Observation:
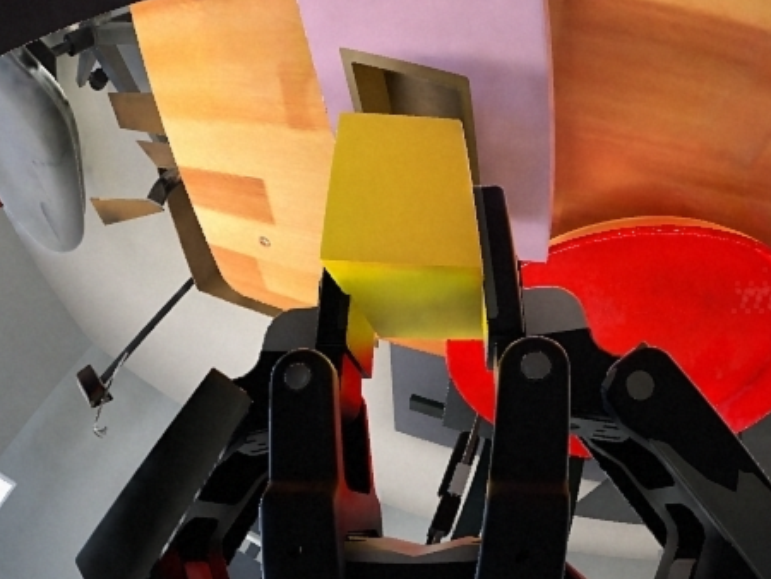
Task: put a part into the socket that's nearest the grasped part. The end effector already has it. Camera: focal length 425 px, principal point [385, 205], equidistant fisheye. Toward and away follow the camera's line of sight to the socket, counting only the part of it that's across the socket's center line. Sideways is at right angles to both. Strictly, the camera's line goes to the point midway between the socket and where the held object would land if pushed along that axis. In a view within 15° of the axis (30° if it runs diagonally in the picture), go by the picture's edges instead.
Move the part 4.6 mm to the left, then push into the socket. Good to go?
No. Swing the part's back end 24° to the left and 4° nearer to the camera, pivoting on its leading end. Then make that move, and push it straight in.
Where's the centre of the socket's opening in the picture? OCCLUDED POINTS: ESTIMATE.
[415, 141]
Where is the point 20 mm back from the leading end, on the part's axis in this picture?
[419, 232]
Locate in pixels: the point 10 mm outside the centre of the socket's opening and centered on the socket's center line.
[404, 158]
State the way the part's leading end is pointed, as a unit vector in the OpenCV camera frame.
[0.02, -0.79, 0.62]
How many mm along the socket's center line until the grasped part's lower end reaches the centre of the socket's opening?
11.3 mm
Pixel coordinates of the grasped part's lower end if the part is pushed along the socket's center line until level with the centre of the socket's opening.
[429, 149]
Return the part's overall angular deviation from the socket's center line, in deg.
25
